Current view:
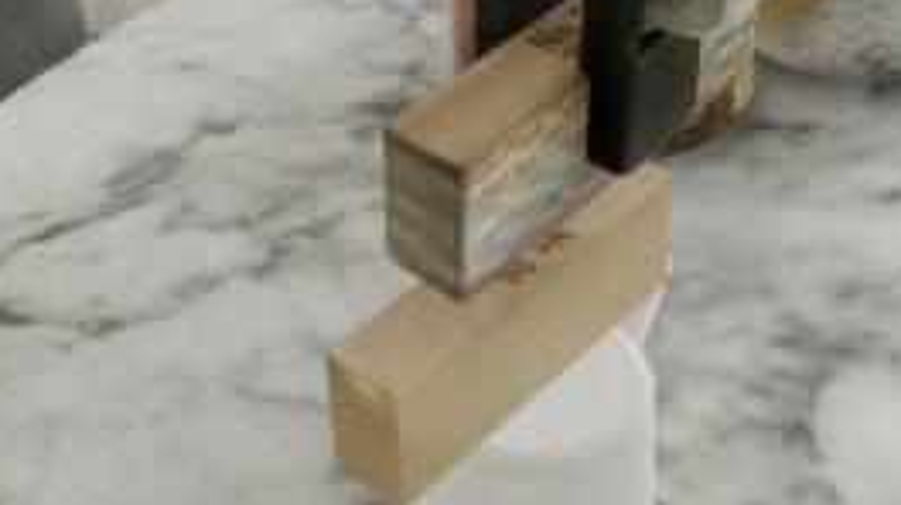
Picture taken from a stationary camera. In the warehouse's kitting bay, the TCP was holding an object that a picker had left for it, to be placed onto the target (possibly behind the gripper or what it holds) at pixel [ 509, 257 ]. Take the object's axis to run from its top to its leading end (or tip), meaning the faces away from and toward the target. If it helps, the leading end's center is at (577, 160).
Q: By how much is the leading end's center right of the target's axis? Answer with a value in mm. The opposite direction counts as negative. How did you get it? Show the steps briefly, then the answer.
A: Leading end at (577, 160), target at (509, 257)
Gap along the axis ≈ 21.7 mm
Pushed straight on, it lands at (577, 269)
Its miss has a component of 68.0 px right
Scale that way ≈ 6.31 px/mm
Offset = 68.0 / 6.31 = 10.8 mm
=> 10.8
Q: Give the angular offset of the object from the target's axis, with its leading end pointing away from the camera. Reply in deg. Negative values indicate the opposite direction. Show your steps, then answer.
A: If it were straight, the object would be seen about 55° from end-on
It's seen about 51° from end-on
Its top leans 55 - 51 = 4° toward the camera, so its leading end points away from the camera
=> 4
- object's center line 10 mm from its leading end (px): (581, 109)
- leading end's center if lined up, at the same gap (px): (506, 150)
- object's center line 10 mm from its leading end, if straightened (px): (577, 106)
